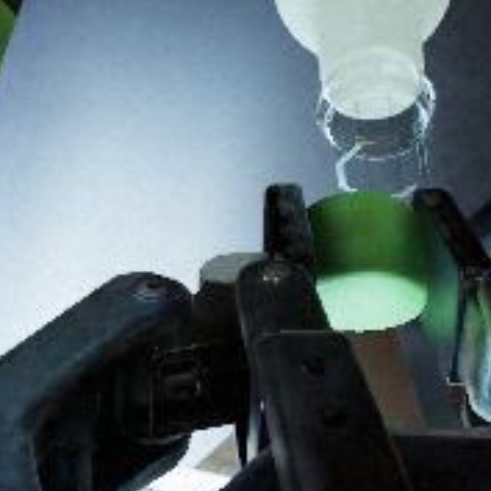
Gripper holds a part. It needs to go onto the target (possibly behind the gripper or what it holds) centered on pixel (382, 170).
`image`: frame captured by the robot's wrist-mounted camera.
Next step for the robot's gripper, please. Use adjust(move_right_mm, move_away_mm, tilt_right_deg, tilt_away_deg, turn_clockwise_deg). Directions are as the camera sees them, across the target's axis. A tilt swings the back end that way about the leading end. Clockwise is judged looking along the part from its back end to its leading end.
adjust(6.2, 0.1, 0, -6, 0)
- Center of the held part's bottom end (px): (356,224)
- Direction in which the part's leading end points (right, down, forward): [0.02, -0.77, 0.64]
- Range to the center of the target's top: 18.1 cm
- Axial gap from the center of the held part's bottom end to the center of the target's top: 14 mm
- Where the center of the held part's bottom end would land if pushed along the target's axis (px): (353,172)
